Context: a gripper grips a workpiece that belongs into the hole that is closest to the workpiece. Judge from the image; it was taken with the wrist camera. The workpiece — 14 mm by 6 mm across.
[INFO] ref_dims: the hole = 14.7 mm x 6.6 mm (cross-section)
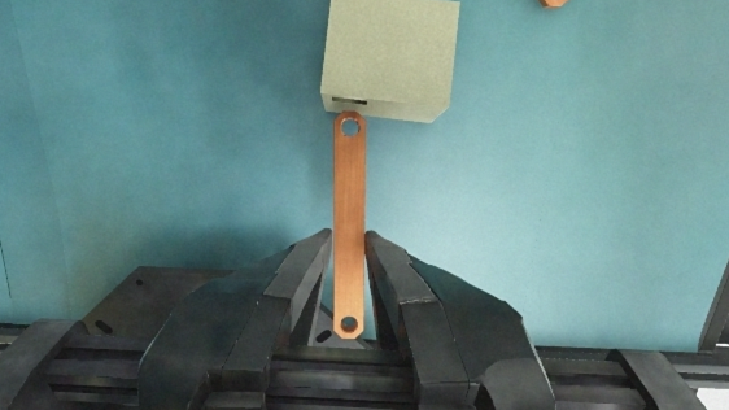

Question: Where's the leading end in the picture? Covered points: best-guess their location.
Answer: (350, 111)
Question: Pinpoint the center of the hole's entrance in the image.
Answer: (349, 100)
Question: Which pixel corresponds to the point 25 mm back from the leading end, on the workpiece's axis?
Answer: (349, 168)
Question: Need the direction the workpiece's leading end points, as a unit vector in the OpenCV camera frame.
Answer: [0.01, -0.99, -0.12]
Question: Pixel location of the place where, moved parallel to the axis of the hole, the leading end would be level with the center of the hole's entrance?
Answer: (350, 106)
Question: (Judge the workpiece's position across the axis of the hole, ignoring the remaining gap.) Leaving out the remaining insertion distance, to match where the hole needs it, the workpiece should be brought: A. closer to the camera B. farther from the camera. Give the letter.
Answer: A
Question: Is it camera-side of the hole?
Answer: No.
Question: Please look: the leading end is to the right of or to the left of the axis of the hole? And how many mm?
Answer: 0.6 mm right
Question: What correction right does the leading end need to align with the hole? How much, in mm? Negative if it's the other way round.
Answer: -0.6
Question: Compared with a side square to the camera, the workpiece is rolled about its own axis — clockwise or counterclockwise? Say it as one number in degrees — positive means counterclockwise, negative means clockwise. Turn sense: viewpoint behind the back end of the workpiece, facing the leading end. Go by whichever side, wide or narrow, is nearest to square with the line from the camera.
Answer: -1
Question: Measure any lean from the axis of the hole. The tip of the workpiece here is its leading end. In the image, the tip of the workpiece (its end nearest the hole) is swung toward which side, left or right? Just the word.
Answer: left
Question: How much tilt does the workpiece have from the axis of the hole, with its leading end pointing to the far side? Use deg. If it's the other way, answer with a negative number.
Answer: -8
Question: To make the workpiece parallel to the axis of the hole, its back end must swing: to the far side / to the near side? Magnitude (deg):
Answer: 8° to the near side
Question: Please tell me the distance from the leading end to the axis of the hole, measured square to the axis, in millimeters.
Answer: 8.3
